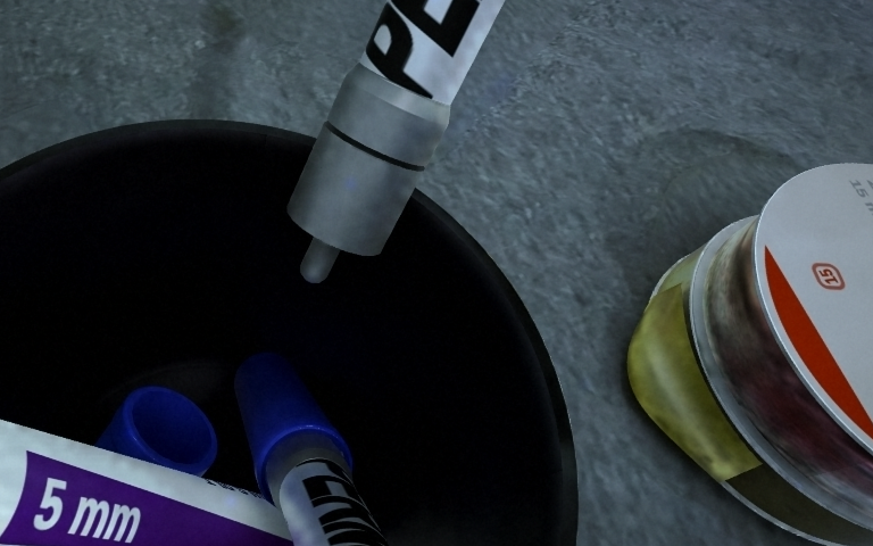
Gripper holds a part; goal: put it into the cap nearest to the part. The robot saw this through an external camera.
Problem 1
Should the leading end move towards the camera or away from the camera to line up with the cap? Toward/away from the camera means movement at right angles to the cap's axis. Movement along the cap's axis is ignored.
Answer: away

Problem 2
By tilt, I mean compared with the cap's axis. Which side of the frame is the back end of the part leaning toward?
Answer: Left

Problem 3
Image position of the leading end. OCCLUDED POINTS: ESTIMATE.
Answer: (309, 280)

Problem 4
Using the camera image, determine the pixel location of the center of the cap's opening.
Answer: (172, 426)

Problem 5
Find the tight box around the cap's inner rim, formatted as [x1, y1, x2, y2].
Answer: [132, 391, 211, 464]

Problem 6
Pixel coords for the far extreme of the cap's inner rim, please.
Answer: (190, 404)

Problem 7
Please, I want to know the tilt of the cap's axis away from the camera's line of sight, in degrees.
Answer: 51°

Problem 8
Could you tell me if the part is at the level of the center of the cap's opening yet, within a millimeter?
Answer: no

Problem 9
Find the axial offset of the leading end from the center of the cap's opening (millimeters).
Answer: 36 mm

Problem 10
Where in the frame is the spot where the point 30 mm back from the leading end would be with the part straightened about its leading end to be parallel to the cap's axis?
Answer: (470, 85)

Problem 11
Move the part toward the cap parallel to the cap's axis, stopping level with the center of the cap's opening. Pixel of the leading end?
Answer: (168, 451)

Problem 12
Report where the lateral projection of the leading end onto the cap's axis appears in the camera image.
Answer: (306, 260)
